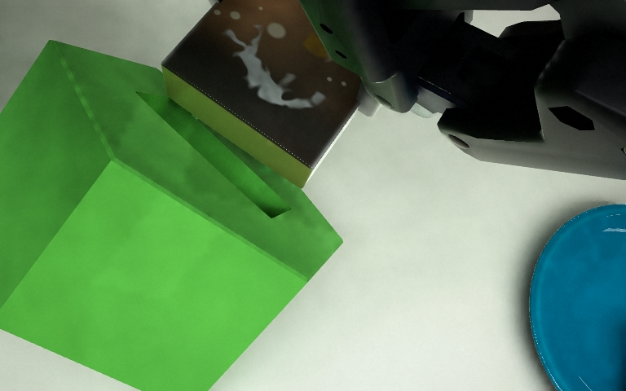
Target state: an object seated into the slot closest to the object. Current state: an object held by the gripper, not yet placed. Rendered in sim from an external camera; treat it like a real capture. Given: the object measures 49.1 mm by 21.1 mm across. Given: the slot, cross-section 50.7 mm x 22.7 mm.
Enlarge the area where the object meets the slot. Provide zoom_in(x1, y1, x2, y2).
zoom_in(80, 30, 390, 340)
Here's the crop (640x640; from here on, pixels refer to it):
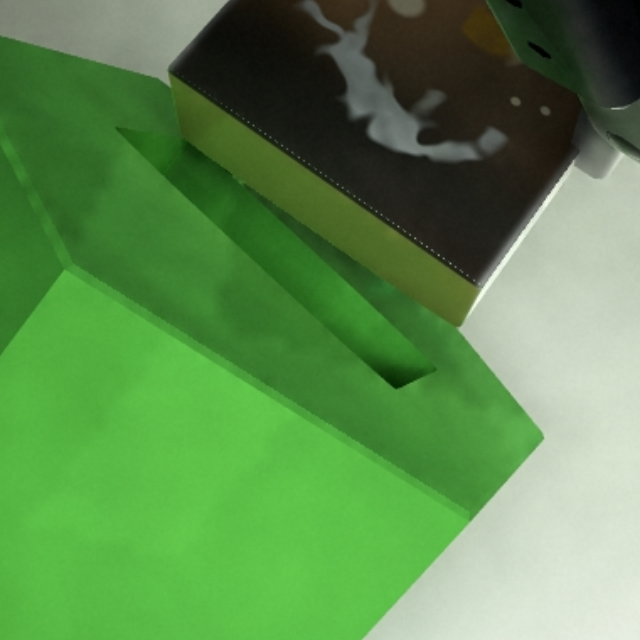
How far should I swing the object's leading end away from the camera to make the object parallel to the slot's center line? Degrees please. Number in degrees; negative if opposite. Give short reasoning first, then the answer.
If it were straight, the object would be seen about 77° from end-on
It's seen about 109° from end-on
Its rear end leans 109 - 77 = 32° away from the camera, so its leading end points towards the camera
Final answer: 32
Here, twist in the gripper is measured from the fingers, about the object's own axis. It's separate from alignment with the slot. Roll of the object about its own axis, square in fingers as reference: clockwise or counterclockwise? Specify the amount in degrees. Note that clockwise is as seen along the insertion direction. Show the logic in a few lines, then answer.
Across its leading end, its midline runs from (172, 105) to (468, 312)
Square in the fingers, that would run from (172, 107) to (469, 311)
So it's rolled about 1° counterclockwise
Final answer: 1° counterclockwise
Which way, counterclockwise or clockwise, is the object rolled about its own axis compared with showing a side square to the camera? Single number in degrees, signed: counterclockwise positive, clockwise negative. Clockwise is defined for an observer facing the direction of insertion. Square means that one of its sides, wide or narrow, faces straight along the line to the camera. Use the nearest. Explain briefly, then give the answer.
Across its leading end, its midline runs from (172, 105) to (468, 312)
Square to the camera, that would run from (171, 89) to (459, 320)
So it's rolled about 12° clockwise
Final answer: -12
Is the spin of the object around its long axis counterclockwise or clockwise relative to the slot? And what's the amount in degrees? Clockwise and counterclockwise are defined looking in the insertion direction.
5° counterclockwise
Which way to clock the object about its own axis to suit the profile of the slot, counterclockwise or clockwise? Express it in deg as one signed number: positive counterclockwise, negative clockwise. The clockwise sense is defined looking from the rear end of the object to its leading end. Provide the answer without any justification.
-5
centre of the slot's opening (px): (284, 254)
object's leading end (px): (320, 208)
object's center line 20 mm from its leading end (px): (404, 104)
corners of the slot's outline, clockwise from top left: (109, 125), (193, 140), (440, 368), (393, 391)
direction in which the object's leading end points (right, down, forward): [-0.55, 0.78, -0.32]
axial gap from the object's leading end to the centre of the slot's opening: 8.2 mm
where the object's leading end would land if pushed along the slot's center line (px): (283, 254)
